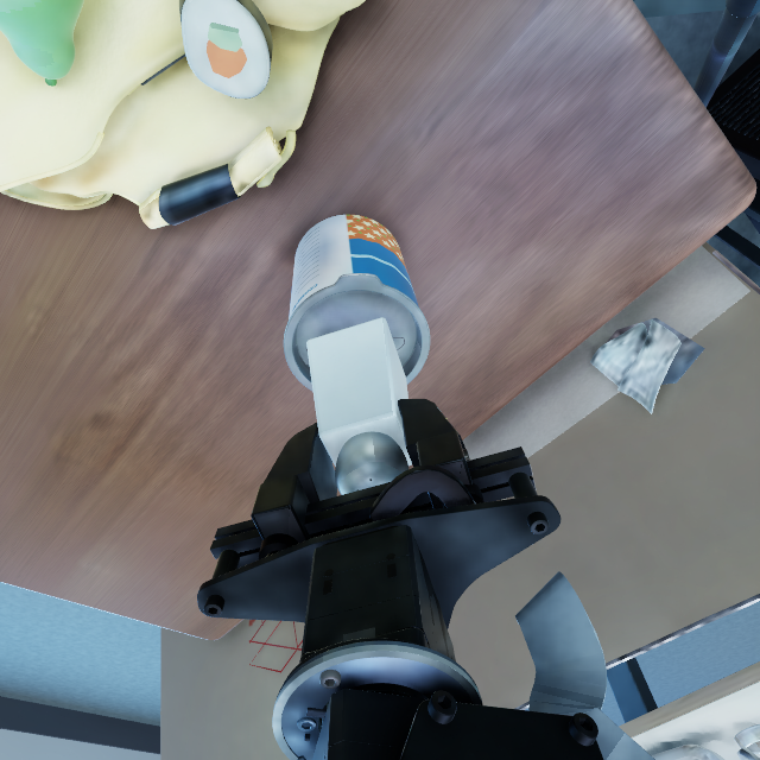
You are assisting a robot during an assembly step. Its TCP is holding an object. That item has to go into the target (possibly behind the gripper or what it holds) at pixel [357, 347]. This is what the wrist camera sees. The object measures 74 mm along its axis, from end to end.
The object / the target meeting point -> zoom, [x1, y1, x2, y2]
[210, 230, 530, 550]
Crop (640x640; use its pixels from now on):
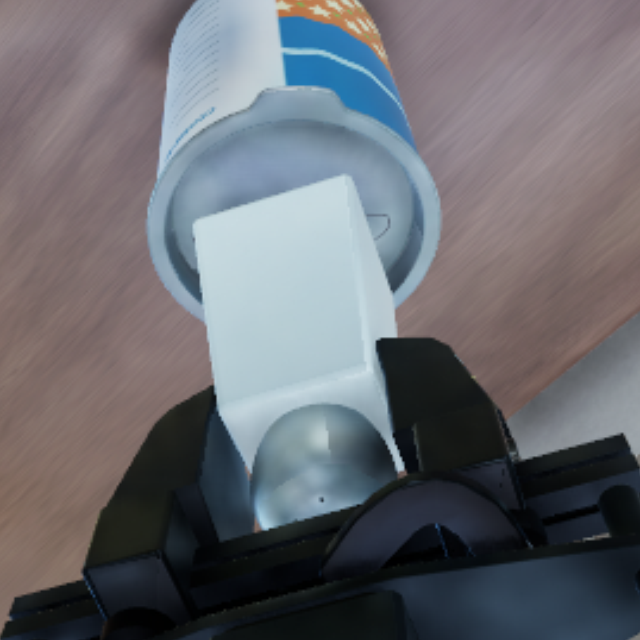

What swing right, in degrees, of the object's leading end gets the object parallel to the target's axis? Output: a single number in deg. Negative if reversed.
1

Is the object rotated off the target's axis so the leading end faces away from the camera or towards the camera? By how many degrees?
0°

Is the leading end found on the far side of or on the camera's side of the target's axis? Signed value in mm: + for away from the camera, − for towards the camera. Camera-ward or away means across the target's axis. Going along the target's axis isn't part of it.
-0.6

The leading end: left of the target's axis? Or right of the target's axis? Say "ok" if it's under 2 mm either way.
ok

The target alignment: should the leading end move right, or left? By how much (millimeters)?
Right, 0.3 mm

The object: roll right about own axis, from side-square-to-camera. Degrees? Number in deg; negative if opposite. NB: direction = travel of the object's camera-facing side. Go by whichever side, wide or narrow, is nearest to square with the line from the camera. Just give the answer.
-12
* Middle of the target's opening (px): (295, 235)
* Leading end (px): (296, 260)
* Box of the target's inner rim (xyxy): [166, 121, 423, 333]
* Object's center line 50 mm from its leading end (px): (316, 423)
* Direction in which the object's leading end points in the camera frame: [-0.10, -0.62, 0.78]
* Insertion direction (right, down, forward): [-0.08, -0.62, 0.78]
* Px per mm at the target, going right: 4.4
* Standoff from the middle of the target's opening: 10.3 mm
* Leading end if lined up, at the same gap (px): (298, 262)
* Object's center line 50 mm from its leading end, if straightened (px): (310, 423)
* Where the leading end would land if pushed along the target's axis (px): (294, 233)
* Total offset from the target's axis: 0.7 mm
